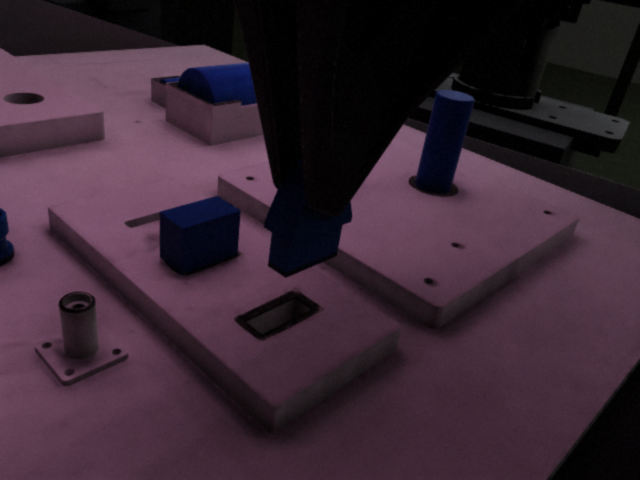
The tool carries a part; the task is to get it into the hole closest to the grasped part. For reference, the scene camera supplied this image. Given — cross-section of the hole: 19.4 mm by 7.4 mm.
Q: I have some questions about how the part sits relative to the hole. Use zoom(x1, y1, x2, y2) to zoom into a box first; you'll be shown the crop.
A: zoom(190, 180, 430, 420)
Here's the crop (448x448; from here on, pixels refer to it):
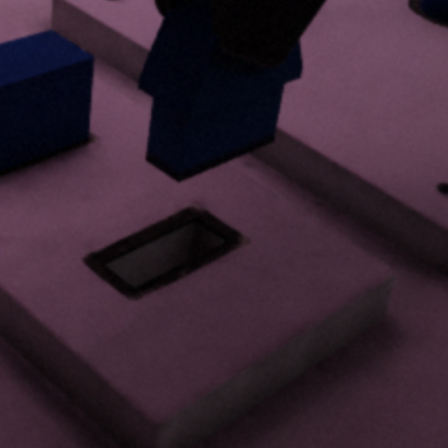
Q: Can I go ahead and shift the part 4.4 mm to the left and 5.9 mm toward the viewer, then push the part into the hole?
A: Not yet. That move goes the wrong way. Shift the part 4.4 mm to the left and 5.9 mm away from the viewer. Then slide it straight in.
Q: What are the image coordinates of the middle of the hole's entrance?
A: [167, 250]
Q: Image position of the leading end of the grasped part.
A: [211, 150]
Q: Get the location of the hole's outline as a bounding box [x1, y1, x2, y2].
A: [100, 216, 229, 288]
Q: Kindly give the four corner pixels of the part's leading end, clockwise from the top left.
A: [144, 160], [241, 122], [274, 141], [178, 182]
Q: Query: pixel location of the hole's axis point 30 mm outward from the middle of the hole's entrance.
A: [188, 74]
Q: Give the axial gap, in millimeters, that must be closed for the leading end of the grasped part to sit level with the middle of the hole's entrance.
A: 22.1 mm
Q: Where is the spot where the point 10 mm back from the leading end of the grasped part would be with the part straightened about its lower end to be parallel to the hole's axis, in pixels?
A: [220, 86]
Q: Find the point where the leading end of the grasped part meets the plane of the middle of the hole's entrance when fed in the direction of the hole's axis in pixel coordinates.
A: [193, 279]
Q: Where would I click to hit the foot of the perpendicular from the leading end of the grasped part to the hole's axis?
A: [182, 124]
